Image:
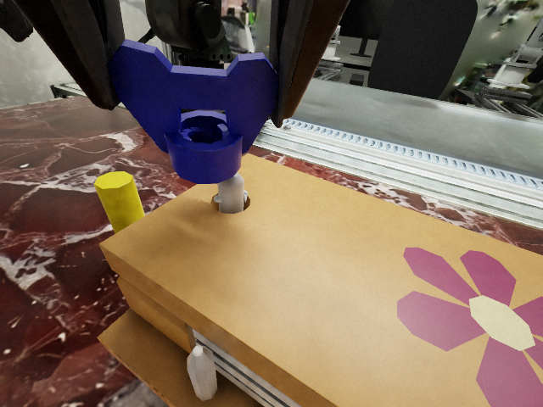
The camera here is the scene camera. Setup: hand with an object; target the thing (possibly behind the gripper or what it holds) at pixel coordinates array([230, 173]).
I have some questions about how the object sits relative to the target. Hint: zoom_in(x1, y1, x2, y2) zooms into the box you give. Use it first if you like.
zoom_in(130, 50, 280, 200)
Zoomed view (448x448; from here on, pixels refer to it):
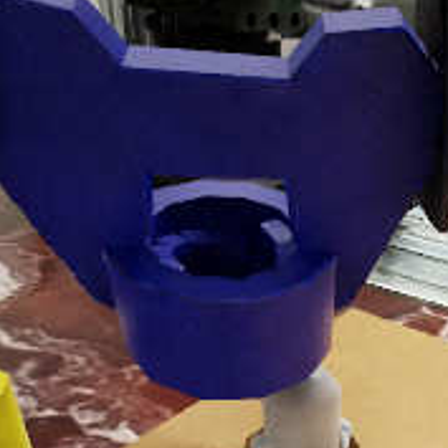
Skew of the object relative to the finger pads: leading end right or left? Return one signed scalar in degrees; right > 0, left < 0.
1
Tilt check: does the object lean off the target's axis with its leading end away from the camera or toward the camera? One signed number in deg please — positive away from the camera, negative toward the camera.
11
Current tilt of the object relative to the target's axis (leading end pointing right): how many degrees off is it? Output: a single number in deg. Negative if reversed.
0
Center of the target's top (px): (301, 367)
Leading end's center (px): (232, 336)
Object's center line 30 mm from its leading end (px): (205, 26)
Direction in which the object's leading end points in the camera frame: [-0.13, 0.66, 0.74]
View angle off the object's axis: 51°
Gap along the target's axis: 3.9 mm
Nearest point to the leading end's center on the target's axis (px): (301, 336)
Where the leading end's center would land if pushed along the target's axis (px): (235, 367)
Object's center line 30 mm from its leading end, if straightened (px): (205, 10)
